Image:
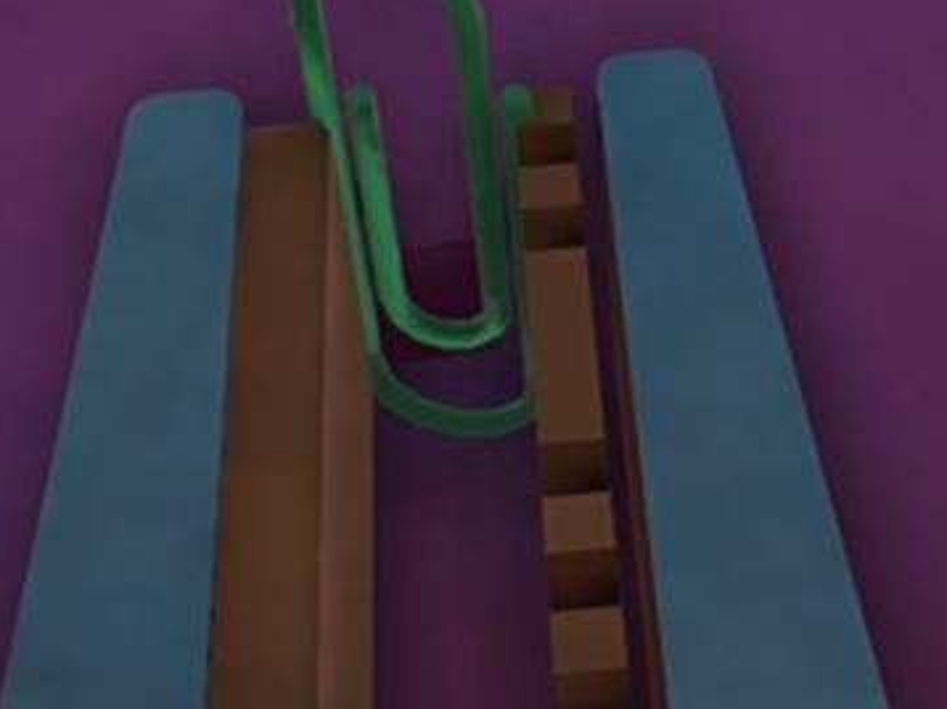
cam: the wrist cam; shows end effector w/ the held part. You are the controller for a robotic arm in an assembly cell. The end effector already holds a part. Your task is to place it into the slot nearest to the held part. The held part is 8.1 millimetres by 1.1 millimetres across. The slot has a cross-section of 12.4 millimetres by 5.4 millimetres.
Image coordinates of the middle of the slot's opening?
(365, 312)
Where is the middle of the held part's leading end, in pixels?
(461, 429)
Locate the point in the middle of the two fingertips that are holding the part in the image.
(439, 241)
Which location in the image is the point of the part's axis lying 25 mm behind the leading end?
(407, 24)
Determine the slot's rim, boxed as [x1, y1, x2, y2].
[229, 233, 508, 392]
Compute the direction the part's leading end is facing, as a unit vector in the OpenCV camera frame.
[0.03, 0.66, 0.75]
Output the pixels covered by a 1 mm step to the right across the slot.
22.0
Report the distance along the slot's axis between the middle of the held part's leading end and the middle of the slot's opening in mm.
1 mm
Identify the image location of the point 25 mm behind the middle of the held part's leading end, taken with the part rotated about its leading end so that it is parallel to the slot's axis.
(270, 172)
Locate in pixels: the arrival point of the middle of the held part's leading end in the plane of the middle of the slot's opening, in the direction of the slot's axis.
(468, 438)
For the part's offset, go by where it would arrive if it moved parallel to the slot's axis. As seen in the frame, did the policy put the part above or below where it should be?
Below
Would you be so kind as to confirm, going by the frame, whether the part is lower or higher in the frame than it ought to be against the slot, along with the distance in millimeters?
Lower, 6 mm
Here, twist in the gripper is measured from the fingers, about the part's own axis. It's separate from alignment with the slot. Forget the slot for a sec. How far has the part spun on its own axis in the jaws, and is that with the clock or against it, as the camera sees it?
15 degrees with the clock
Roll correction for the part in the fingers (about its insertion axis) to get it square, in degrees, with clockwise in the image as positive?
-15°
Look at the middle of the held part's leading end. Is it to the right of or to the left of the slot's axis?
Right
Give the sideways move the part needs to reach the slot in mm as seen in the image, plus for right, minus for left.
-5 mm
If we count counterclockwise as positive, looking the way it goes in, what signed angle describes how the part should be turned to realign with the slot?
14°
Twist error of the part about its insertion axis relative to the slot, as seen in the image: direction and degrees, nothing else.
clockwise 14°
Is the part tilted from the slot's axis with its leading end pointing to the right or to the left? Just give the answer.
Left
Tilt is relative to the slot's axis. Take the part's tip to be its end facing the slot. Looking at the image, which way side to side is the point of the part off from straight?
Left
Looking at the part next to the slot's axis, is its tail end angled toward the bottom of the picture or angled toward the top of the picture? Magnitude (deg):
Up, 13 degrees
